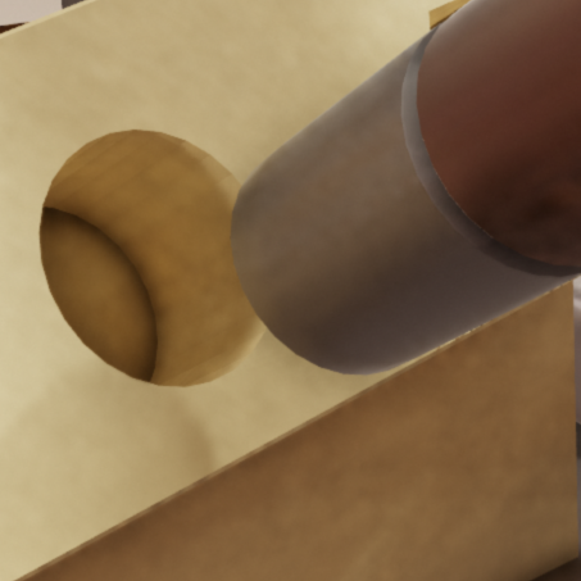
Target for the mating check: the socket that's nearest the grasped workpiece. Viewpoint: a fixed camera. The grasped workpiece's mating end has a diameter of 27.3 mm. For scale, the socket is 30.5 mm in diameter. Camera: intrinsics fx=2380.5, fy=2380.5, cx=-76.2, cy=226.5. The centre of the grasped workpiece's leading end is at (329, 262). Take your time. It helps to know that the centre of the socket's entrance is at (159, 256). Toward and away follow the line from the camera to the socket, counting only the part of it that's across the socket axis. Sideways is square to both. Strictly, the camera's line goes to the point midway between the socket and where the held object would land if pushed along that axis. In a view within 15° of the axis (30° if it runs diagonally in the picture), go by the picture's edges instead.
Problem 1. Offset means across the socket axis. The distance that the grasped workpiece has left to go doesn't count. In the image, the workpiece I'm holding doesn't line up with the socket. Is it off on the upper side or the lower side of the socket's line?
lower

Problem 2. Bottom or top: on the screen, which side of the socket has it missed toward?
bottom

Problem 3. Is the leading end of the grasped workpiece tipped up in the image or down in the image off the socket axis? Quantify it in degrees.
3 degrees down

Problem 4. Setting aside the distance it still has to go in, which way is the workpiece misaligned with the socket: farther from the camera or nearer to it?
Farther

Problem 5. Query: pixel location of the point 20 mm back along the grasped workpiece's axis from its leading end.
(436, 195)

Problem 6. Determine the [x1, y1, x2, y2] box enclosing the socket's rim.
[40, 130, 274, 386]

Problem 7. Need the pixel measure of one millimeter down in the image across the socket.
8.8

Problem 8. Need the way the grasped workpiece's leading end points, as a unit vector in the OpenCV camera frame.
[-0.39, 0.35, 0.85]

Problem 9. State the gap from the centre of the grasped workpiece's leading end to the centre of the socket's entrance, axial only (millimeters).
18.1

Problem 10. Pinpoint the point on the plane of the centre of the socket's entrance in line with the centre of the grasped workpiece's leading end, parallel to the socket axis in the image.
(242, 308)

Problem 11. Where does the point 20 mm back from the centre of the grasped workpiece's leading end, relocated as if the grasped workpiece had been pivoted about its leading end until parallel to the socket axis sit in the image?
(439, 204)

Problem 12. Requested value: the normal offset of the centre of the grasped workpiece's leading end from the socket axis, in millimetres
11.7
